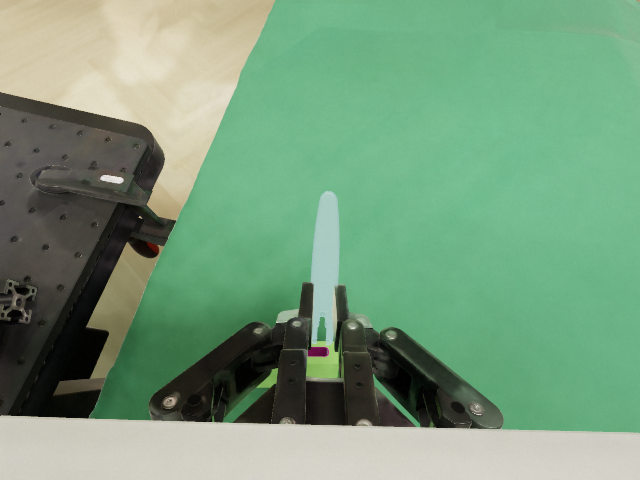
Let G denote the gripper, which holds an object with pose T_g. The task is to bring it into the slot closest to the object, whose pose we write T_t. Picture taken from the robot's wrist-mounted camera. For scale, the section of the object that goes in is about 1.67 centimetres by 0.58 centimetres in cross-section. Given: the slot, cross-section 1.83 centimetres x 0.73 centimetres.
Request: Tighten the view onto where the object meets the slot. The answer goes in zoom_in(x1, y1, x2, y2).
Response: zoom_in(250, 270, 370, 390)
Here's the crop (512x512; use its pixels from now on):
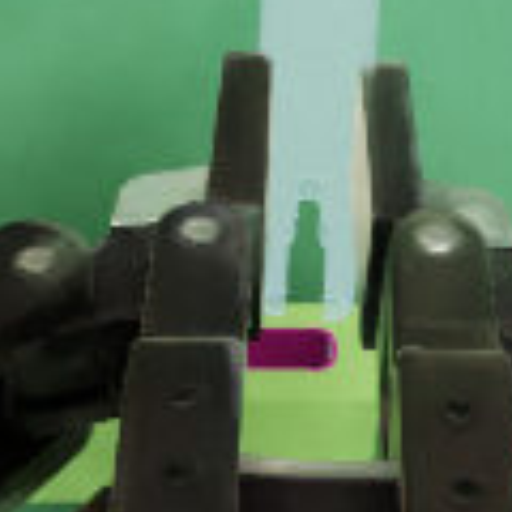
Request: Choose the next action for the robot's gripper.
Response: Swing the object's tail end 9° toward the viewer, pivoting on its leading end. Turn it 6° anticlockwise, as seen from its tail end. Shift the object 4.0 mm to the left and 1.7 mm toward the viewer. Then push it straight in.
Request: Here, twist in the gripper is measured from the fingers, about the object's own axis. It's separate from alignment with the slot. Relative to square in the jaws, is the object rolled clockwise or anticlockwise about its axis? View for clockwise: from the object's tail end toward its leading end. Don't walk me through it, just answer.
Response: Clockwise
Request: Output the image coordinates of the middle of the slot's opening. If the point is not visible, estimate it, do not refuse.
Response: (278, 348)
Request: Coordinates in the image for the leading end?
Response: (304, 304)
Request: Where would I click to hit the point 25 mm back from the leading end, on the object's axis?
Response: (310, 194)
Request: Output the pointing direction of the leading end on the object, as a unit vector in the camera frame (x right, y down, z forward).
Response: [-0.03, 0.85, 0.52]
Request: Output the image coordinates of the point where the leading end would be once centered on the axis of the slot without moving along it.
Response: (279, 312)
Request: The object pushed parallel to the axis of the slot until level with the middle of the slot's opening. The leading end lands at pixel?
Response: (302, 341)
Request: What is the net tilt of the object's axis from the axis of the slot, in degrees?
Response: 9
